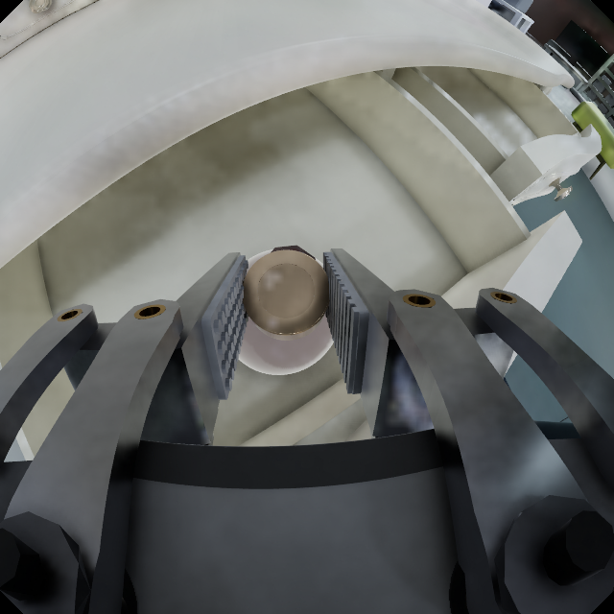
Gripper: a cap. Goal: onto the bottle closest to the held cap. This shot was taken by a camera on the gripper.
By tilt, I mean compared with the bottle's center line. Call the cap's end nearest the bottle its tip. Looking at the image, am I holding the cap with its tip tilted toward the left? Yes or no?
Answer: No
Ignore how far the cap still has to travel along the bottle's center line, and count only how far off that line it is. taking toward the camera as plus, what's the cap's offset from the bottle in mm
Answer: +13.6 mm
